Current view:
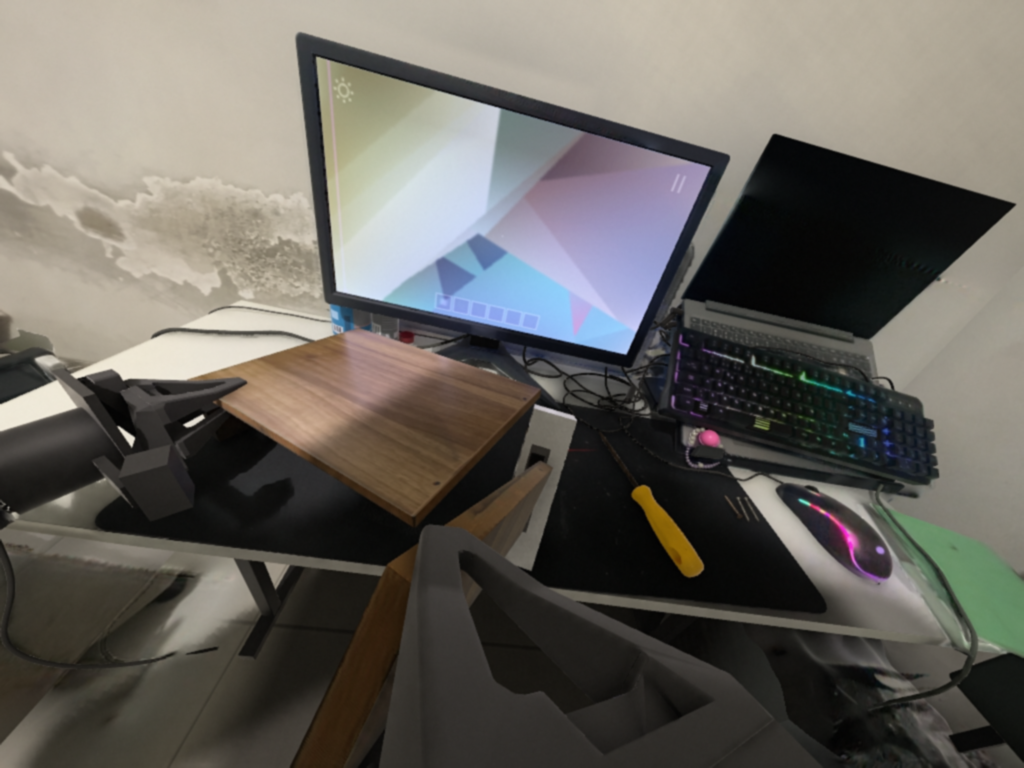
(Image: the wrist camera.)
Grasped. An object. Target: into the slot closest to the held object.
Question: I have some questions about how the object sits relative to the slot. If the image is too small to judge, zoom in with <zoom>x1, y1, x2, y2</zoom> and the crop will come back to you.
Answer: <zoom>280, 298, 750, 768</zoom>
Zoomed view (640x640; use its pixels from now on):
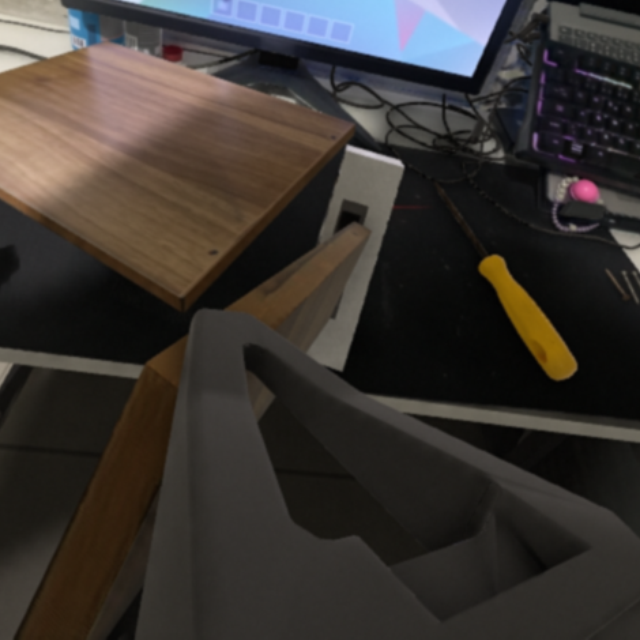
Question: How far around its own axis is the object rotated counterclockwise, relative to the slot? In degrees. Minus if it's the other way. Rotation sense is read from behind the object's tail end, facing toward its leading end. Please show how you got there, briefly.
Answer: Across its leading end, its midline runs from (331, 266) to (349, 277)
Matched to the slot, that would run from (331, 267) to (350, 275)
So it's rolled about 9° clockwise
Final answer: -9
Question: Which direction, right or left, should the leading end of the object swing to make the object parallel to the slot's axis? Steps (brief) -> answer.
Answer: Leading end at (340, 271)
50 mm back along its center line: (320, 294)
If it were straight, that would be at (336, 311)
The difference has a component of 18.2 px left
At about 1.91 px/mm, that's 18.2 / 1.91 = 9.5 mm
Its tail end leans asin(9.5 / 50) = 11° that way, so its leading end points right
Final answer: left
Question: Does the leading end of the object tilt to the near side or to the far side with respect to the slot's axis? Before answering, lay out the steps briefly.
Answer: Leading end at (340, 271)
50 mm back along its center line: (320, 294)
If it were straight, that would be at (336, 311)
The difference has a component of 13.6 px to the near side
At about 1.84 px/mm, that's 13.6 / 1.84 = 7.4 mm
Its tail end leans asin(7.4 / 50) = 9° that way, so its leading end points to the far side
Final answer: far side
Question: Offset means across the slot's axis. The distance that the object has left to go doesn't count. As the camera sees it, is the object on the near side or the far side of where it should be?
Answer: the far side
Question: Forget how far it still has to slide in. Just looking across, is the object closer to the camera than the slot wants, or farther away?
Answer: farther away
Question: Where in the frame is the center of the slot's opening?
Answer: (339, 259)
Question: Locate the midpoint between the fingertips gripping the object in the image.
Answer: (167, 441)
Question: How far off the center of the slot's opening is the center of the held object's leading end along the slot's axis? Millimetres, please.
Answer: 14.9 mm
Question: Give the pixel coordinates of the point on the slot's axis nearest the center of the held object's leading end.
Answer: (337, 269)
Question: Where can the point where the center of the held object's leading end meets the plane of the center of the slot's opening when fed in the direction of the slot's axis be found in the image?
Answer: (341, 262)
